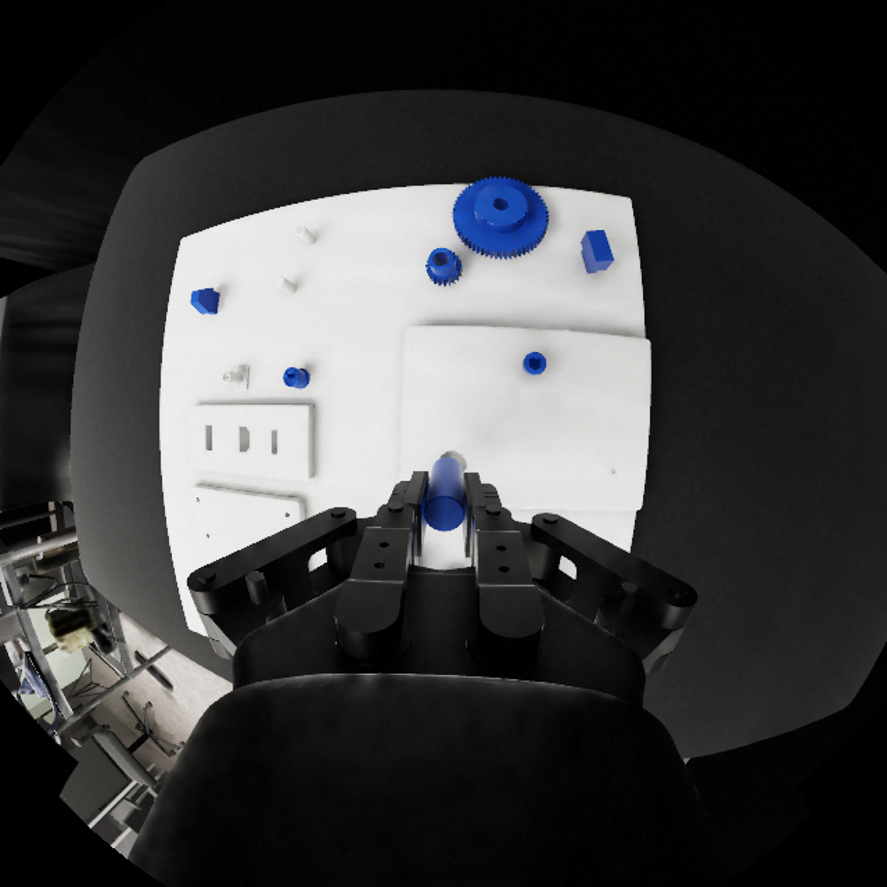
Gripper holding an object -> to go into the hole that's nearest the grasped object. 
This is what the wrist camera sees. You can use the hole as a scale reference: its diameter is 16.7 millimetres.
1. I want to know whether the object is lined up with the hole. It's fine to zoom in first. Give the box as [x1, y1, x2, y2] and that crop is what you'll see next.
[390, 410, 530, 550]
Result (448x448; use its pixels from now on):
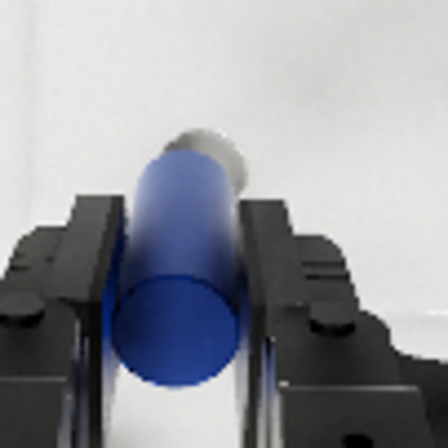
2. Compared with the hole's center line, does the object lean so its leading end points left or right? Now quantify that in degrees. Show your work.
Leading end at (184, 195)
30 mm back along its center line: (179, 271)
If it were straight, that would be at (159, 229)
The difference has a component of 19.0 px right
At about 7.24 px/mm, that's 19.0 / 7.24 = 2.6 mm
Its tail end leans asin(2.6 / 30) = 5° that way, so its leading end points left
Final answer: 5° left
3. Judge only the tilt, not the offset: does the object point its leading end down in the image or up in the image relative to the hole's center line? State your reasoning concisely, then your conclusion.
Leading end at (184, 195)
30 mm back along its center line: (179, 271)
If it were straight, that would be at (159, 229)
The difference has a component of 42.1 px down in the image
At about 7.13 px/mm, that's 42.1 / 7.13 = 5.9 mm
Its tail end leans asin(5.9 / 30) = 11° that way, so its leading end points up in the image
Final answer: up
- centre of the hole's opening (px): (201, 175)
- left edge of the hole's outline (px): (154, 174)
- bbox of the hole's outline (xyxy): [155, 129, 247, 220]
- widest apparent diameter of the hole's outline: 93 px
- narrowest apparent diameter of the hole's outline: 91 px
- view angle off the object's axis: 20°
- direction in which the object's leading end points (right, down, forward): [0.03, -0.27, 0.96]
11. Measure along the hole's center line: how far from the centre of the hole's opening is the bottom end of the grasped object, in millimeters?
Unclear when looking along the axis: roughly 14 to 36 mm. A side view would help.
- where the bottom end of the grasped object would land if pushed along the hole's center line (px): (197, 176)
